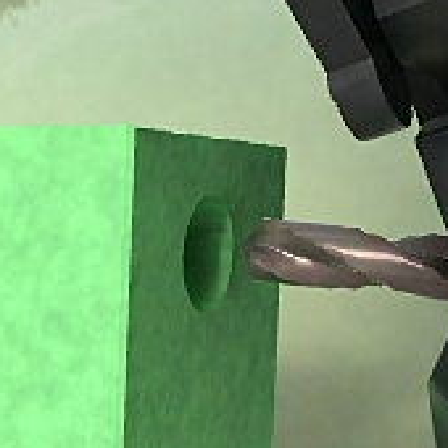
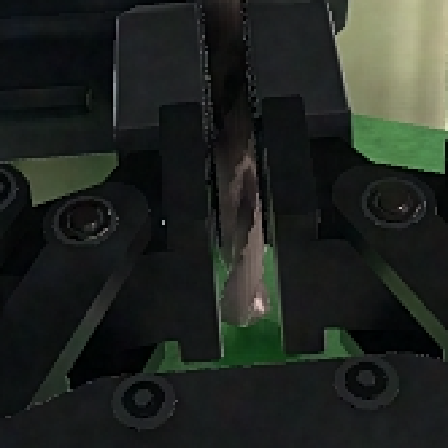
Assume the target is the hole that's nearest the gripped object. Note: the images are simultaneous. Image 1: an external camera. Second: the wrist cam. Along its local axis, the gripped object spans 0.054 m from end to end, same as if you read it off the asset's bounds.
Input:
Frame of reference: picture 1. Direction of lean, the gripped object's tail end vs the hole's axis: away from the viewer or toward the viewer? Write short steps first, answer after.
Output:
Leading end at (239, 249)
10 mm back along its center line: (357, 259)
If it were straight, that would be at (353, 254)
The difference has a component of 4.9 px away from the viewer
At about 3.84 px/mm, that's 4.9 / 3.84 = 1.3 mm
Its tail end leans asin(1.3 / 10) = 7° that way, so its leading end points toward the viewer
Final answer: away
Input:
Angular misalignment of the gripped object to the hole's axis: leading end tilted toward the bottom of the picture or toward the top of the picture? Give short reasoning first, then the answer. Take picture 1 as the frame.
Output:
Leading end at (239, 249)
10 mm back along its center line: (357, 259)
If it were straight, that would be at (353, 254)
The difference has a component of 4.7 px toward the bottom of the picture
At about 11.96 px/mm, that's 4.7 / 11.96 = 0.4 mm
Its tail end leans asin(0.4 / 10) = 2° that way, so its leading end points toward the top of the picture
Final answer: up
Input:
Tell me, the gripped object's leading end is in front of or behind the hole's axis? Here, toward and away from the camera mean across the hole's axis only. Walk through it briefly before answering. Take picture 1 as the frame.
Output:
Picture 1: leading end at (239, 249), hole at (209, 253)
Picture 2: leading end at (246, 327), hole at (252, 346)
Let g be the gap along the axis, d the offset away from picture 1's camera, and s the offset downward in picture 1
s ≈ -0.5 mm
In picture 1 it looks 2.6 mm out along the axis: 0.91 g + 0.4 d = 2.6
In picture 2 it looks -0.7 mm across the axis (right is positive): -0.97 d + 0.25 s = -0.7
Solving: g = 2.6 mm, d = 0.6 mm
Final answer: behind
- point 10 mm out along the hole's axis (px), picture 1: (320, 258)
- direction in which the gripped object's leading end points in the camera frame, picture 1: [-0.87, -0.11, 0.48]
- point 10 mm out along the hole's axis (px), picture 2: (256, 262)
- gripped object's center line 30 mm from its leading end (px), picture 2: (227, 58)
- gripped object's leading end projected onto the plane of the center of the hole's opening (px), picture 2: (245, 347)
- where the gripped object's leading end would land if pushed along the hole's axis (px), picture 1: (212, 248)
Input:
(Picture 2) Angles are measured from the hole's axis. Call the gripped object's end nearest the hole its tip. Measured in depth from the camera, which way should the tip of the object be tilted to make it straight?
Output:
Away from the camera
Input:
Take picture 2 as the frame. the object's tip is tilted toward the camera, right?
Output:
yes
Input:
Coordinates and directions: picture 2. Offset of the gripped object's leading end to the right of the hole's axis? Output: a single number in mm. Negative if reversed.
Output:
-0.7
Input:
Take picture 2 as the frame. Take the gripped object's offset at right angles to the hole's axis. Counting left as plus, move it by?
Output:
-0.7 mm
